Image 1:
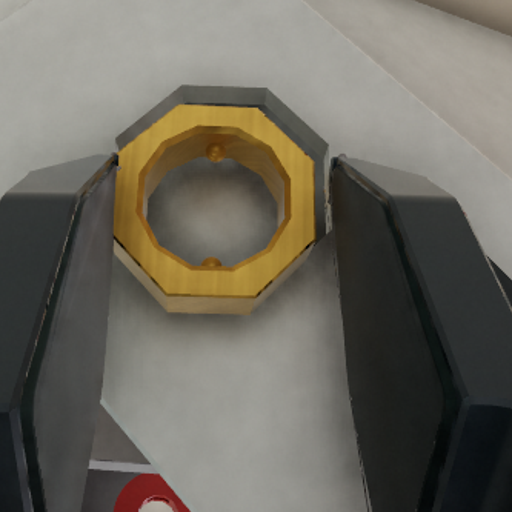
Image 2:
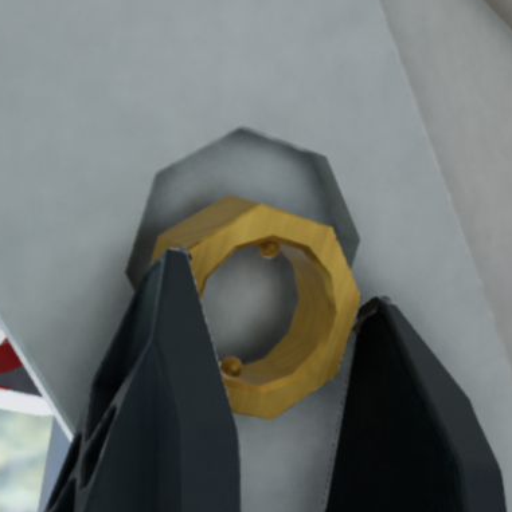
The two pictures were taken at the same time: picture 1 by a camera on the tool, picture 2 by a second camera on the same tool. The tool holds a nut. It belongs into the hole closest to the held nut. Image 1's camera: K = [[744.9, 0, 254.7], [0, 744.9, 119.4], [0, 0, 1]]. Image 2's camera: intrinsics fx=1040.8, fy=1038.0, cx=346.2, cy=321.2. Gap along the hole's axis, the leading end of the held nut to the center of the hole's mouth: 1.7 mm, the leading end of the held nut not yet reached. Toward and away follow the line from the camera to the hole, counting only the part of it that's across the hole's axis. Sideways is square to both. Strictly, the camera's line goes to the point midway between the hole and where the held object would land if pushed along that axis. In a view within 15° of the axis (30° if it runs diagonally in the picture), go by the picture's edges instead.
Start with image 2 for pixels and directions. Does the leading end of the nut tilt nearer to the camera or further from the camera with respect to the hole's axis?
Nearer
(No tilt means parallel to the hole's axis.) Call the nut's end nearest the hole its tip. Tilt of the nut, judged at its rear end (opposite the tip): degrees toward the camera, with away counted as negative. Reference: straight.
-1.8°
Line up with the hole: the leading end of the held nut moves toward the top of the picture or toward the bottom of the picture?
Up
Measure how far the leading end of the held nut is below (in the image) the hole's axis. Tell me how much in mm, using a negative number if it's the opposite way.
6.5
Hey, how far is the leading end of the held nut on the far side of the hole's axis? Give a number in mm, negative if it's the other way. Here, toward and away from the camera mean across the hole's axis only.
-0.2
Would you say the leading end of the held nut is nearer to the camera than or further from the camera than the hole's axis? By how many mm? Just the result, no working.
0.2 mm nearer
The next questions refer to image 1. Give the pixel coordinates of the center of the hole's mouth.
(221, 182)
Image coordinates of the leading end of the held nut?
(212, 219)
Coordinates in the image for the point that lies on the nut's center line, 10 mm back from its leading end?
(214, 195)
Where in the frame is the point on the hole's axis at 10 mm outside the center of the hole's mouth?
(221, 156)
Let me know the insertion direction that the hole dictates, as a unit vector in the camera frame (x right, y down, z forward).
[-0.05, 0.44, 0.90]
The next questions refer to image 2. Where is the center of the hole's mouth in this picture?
(249, 255)
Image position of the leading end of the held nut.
(233, 299)
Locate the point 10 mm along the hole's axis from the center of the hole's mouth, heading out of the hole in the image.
(281, 268)
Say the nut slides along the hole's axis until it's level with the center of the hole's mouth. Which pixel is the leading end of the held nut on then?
(228, 297)
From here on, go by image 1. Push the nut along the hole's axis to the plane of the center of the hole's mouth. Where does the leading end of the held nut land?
(212, 223)
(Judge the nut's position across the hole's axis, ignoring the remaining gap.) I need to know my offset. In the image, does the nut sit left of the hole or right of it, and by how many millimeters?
Left of it, 1.3 mm
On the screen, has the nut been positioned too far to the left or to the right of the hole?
It has been positioned too far to the left.
